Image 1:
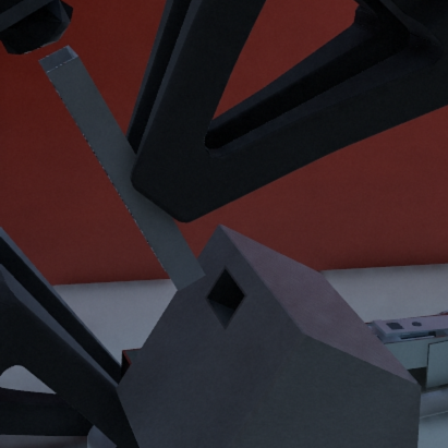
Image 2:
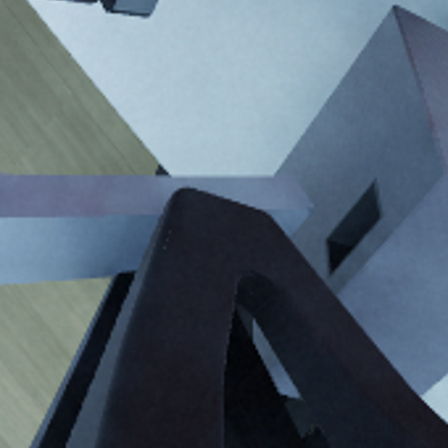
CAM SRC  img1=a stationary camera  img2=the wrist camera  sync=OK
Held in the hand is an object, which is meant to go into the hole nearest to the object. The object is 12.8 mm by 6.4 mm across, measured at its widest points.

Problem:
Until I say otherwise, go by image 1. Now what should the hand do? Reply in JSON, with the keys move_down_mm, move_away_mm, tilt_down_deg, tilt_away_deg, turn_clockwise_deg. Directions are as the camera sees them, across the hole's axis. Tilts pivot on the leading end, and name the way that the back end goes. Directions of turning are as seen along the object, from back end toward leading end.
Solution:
{"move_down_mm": 1.1, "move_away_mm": 2.2, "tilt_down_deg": 31, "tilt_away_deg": 4, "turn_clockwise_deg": 2}
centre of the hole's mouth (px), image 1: x=225, y=296
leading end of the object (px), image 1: x=184, y=272
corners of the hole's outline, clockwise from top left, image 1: x=225, y=268, x=244, y=295, x=225, y=326, x=206, y=297
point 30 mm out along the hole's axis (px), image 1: x=103, y=242
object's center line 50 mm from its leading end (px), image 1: x=60, y=63
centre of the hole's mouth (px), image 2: x=352, y=228
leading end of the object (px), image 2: x=281, y=219
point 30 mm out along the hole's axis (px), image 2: x=181, y=163
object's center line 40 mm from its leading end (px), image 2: x=53, y=229
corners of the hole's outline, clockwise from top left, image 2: x=373, y=182, x=380, y=217, x=330, y=274, x=327, y=238
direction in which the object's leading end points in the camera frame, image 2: [0.73, 0.08, 0.68]
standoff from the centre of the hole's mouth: 12.1 mm
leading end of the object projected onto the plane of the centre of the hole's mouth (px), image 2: x=347, y=243
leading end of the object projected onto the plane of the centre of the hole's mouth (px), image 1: x=231, y=293
